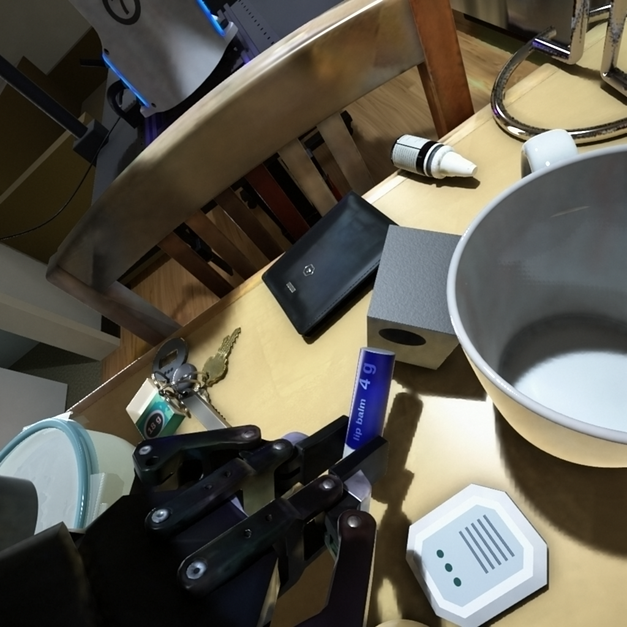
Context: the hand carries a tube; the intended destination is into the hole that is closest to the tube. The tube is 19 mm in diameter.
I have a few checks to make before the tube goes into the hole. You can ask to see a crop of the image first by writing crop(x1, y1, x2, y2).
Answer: crop(260, 280, 470, 490)
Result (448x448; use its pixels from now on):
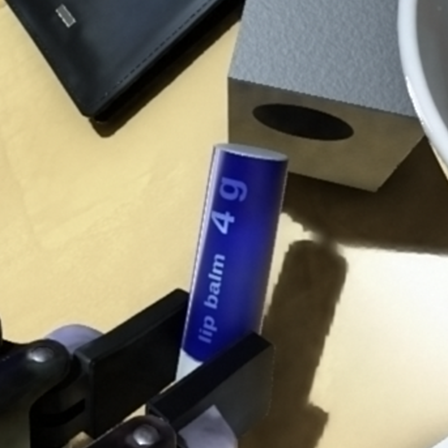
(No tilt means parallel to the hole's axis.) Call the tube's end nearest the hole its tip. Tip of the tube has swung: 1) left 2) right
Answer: 1
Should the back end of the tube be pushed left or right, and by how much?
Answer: Left, 3°
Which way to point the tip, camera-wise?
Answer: Away from the camera.
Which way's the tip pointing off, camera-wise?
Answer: Toward the camera.
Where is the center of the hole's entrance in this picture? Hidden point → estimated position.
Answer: (302, 122)
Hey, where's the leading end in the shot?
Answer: (251, 150)
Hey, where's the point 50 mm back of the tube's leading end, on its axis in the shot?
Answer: (219, 344)
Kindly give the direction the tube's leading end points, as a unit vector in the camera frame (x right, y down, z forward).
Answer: [0.15, -0.99, -0.04]
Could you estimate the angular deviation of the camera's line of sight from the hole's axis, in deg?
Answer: 72°
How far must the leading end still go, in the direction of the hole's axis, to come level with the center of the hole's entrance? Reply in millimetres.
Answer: 9.3 mm
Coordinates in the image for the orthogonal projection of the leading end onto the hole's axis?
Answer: (294, 158)
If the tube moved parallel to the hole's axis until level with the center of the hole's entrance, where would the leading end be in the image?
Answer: (259, 115)
